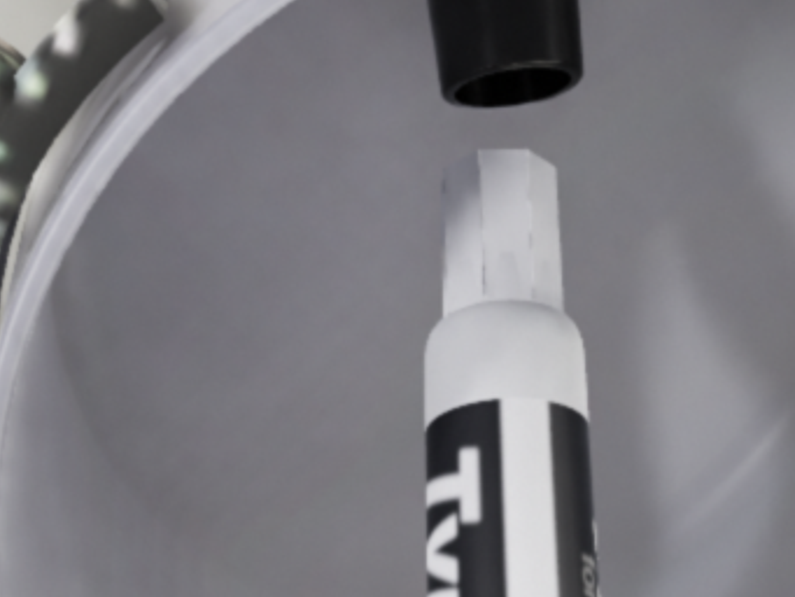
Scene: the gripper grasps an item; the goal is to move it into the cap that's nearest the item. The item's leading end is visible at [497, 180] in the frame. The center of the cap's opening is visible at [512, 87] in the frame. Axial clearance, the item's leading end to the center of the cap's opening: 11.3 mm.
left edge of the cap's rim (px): [453, 96]
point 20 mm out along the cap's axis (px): [531, 261]
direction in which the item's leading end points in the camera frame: [0.01, -0.94, 0.34]
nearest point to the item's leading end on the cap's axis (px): [523, 185]
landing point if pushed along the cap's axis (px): [486, 80]
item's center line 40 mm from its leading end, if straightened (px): [536, 538]

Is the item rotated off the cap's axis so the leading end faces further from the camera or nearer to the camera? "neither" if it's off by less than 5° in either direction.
further

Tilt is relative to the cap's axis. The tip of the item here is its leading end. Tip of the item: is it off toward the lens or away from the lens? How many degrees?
Away from the lens, 18°

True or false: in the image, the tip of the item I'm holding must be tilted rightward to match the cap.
False

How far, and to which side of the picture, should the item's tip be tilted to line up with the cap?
3° to the left

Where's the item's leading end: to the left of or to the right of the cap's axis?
left

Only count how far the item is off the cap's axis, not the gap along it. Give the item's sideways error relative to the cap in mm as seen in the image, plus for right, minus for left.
-3 mm

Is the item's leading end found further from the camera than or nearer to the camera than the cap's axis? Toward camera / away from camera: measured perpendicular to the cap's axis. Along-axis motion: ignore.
nearer

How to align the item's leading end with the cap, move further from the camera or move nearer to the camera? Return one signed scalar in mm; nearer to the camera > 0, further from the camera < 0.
-4
